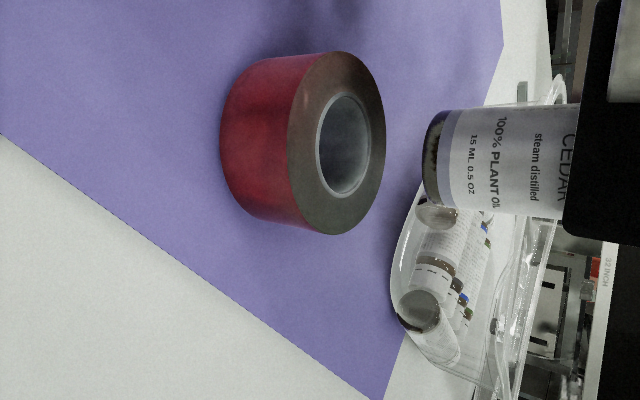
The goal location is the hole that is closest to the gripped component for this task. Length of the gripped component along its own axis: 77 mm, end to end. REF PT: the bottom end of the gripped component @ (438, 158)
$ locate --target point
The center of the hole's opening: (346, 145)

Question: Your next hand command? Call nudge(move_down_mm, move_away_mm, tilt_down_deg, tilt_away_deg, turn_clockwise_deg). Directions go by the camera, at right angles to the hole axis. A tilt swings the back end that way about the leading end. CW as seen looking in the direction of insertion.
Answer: nudge(-2.3, -0.5, 1, 1, 0)
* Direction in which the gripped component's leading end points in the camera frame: [-0.80, -0.10, 0.60]
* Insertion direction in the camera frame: [-0.81, -0.11, 0.58]
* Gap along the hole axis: 26.6 mm
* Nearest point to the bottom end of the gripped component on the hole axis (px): (438, 149)
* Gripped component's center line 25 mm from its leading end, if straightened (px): (555, 164)
